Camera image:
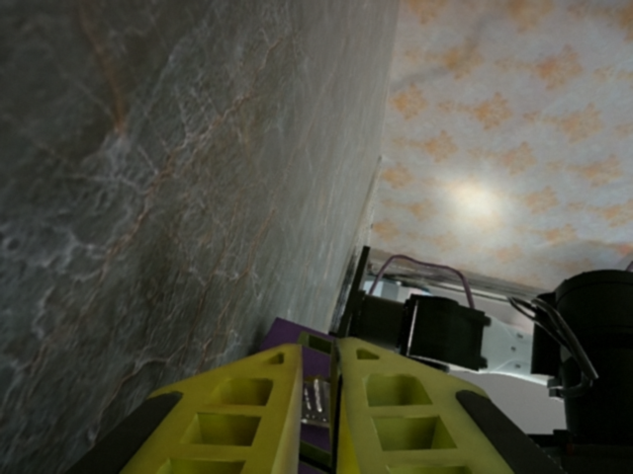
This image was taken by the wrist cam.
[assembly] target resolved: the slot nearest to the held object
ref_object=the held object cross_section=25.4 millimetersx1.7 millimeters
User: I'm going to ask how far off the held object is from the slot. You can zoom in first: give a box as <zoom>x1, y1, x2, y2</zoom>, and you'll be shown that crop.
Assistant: <zoom>210, 254, 430, 474</zoom>
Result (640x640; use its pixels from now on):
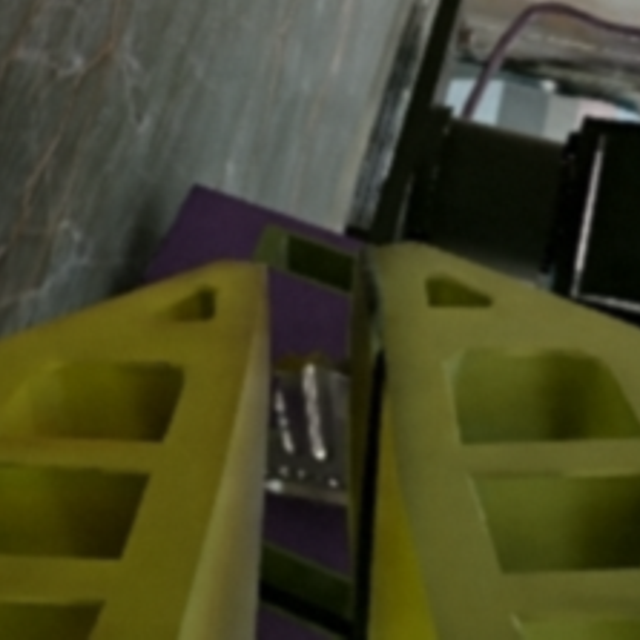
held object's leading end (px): (326, 498)
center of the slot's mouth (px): (261, 571)
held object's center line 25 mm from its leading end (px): (322, 442)
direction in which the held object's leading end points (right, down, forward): [0.03, 0.64, 0.77]
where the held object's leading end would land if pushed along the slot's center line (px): (326, 501)
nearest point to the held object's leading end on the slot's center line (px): (260, 568)
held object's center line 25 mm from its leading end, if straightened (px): (324, 427)
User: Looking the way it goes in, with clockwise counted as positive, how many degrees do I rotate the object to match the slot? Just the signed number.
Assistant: +12
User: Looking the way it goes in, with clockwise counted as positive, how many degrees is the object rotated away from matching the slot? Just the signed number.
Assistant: -12
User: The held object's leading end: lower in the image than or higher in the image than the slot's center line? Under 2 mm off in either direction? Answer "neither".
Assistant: higher
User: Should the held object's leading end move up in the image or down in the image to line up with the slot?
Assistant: down
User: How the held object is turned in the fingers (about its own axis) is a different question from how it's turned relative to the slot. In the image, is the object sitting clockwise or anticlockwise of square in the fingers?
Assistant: clockwise
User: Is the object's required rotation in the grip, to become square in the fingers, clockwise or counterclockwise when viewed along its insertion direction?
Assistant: Counterclockwise
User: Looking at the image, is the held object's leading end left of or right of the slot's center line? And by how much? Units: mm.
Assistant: right, 8 mm
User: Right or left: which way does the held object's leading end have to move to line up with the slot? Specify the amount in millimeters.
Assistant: left, 8 mm
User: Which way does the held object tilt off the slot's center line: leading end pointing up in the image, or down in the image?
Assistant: up
